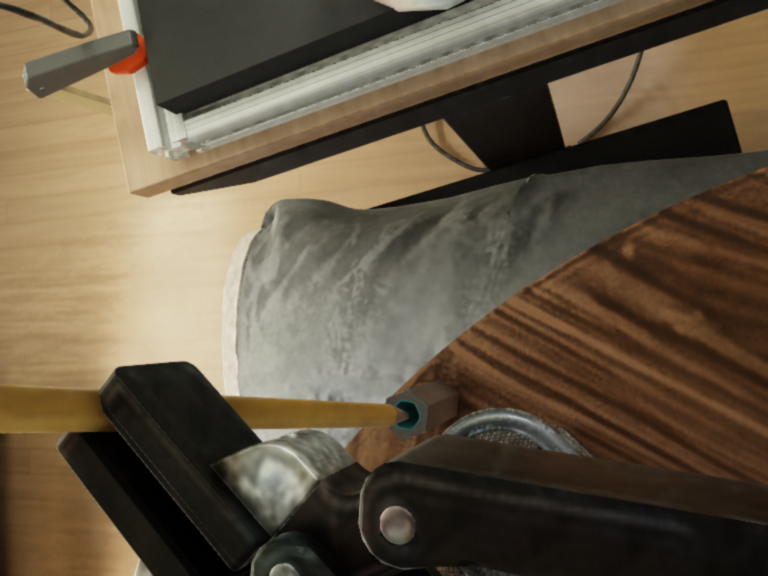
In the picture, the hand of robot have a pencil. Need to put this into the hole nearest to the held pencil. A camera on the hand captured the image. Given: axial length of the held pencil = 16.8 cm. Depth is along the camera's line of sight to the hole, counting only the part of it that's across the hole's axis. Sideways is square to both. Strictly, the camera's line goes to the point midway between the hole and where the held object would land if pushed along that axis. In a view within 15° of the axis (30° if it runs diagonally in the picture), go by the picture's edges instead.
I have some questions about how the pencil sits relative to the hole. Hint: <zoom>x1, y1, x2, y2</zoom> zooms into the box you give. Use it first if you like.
<zoom>360, 360, 460, 460</zoom>
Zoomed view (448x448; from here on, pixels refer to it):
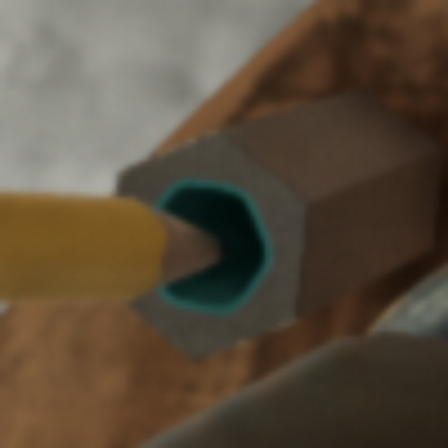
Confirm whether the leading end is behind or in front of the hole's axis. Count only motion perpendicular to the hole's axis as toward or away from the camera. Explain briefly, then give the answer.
Leading end at [224, 250], hole at [205, 246]
Gap along the axis ≈ 3.4 mm
Pushed straight in, it lands at [237, 244]
Its miss has a component of 30.3 px toward the viewer
Scale that way ≈ 12.54 px/mm
Offset = 30.3 / 12.54 = 2.4 mm
So: In front
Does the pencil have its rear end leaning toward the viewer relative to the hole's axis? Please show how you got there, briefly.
Leading end at [224, 250]
20 mm back along its center line: [103, 248]
If it were straight, that would be at [139, 286]
The difference has a component of 20.6 px away from the viewer
At about 13.72 px/mm, that's 20.6 / 13.72 = 1.5 mm
Its rear end leans asin(1.5 / 20) = 4° that way, so its leading end points toward the viewer
So: No
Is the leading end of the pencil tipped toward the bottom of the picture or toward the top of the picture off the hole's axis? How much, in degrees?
Down, 9°
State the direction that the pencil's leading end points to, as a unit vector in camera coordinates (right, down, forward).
[0.45, 0.17, 0.88]
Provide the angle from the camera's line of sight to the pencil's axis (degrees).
25°
